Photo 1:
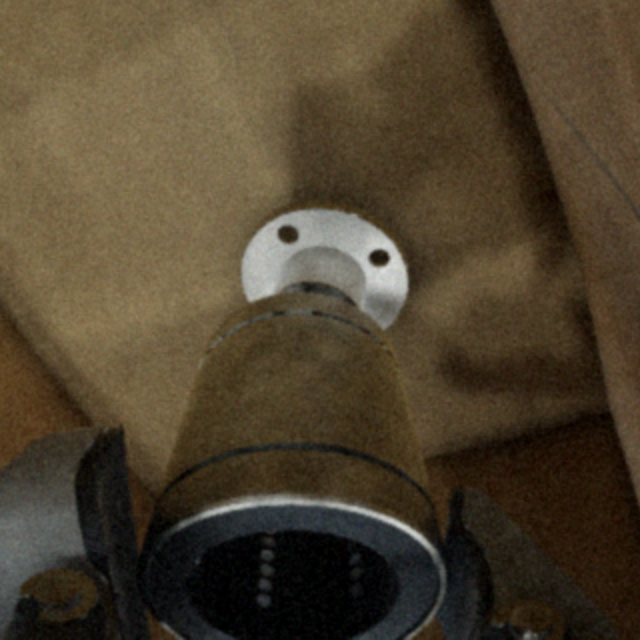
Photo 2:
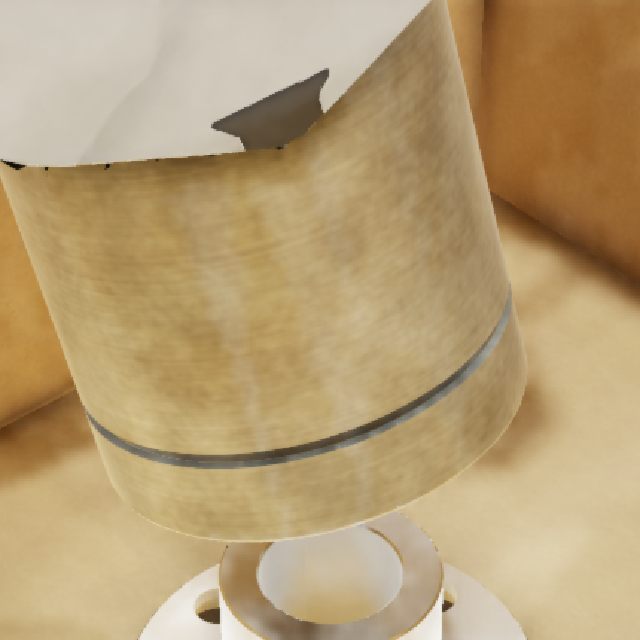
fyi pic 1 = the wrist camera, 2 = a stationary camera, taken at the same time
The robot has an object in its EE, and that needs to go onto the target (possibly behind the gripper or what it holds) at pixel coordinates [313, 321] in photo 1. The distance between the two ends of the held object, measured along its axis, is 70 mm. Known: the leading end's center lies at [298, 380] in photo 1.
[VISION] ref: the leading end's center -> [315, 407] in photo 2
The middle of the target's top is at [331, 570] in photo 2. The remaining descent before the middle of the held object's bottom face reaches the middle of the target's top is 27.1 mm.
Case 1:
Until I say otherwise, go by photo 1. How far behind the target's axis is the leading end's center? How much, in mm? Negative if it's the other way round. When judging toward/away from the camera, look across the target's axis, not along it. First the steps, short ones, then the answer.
Photo 1: leading end at [298, 380], target at [313, 321]
Photo 2: leading end at [315, 407], target at [331, 570]
Let g be the gap along the axis, d the offset away from photo 1's camera, and s the offset to the right in photo 1
s ≈ -0.2 mm
In photo 1 it looks 15.7 mm out along the axis: 0.63 g + 0.78 d = 15.7
In photo 2 it looks -1.6 mm across the axis (right is positive): 1.0 d - 0.09 s = -1.6
Solving: g = 26.9 mm, d = -1.6 mm
So: -1.6
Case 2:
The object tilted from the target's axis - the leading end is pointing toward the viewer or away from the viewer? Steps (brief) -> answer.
Leading end at [298, 380]
50 mm back along its center line: [294, 518]
If it were straight, that would be at [254, 542]
The difference has a component of 26.6 px toward the viewer
At about 2.53 px/mm, that's 26.6 / 2.53 = 10.5 mm
Its back end leans asin(10.5 / 50) = 12° that way, so its leading end points away from the viewer
So: away
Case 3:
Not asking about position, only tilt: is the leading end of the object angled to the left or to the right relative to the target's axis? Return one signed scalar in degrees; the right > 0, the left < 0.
-7
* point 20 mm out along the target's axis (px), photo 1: [302, 366]
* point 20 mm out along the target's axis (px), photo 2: [329, 450]
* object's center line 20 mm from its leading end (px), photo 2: [273, 265]
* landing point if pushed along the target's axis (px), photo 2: [318, 572]
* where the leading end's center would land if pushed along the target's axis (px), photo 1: [314, 317]
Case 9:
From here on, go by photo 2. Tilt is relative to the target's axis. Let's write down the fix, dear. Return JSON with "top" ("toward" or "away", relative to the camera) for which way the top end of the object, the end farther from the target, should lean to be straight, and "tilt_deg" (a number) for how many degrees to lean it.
{"top": "toward", "tilt_deg": 6}
